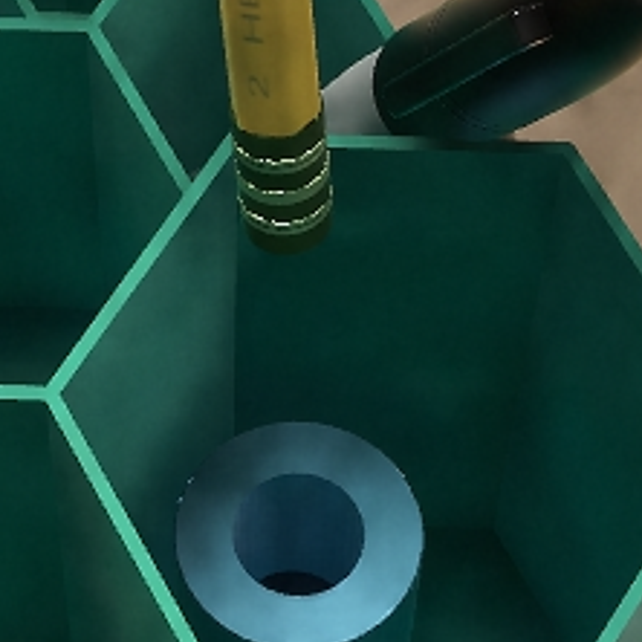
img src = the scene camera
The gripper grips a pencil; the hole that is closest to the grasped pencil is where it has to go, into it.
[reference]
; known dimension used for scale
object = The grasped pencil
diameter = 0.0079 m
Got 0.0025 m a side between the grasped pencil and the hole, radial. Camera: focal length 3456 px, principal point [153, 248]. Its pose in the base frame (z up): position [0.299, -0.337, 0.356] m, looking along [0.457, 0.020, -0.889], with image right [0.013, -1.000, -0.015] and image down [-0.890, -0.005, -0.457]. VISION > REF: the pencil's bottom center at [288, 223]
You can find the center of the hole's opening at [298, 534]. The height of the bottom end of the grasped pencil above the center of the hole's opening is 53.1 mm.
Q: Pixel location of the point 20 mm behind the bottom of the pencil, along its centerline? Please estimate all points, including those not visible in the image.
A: [271, 60]
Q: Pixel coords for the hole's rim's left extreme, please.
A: [232, 530]
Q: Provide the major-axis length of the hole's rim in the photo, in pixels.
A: 133 px
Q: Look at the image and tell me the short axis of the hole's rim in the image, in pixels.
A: 122 px
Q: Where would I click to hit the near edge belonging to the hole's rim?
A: [295, 596]
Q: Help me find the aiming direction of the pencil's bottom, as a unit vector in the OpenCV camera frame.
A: [0.10, 0.65, 0.75]
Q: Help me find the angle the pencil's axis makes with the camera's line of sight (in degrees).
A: 42 deg
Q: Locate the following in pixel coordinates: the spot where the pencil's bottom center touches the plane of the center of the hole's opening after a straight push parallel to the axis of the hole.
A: [277, 471]
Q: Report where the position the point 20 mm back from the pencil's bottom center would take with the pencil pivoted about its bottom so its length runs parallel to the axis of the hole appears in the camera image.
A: [293, 107]
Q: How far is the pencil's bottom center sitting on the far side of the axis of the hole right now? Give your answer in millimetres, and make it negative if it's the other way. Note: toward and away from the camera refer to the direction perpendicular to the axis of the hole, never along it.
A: 7
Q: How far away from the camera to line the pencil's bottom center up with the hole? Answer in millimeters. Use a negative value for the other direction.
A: -7
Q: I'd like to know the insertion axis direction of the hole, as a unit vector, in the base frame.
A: [0.00, 0.00, -1.00]
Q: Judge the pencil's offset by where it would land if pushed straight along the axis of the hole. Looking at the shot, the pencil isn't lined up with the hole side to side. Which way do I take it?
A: Right
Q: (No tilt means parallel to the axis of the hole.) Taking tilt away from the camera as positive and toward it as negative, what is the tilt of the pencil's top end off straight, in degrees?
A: +14°
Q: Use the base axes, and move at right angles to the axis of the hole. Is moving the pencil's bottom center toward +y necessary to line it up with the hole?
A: no
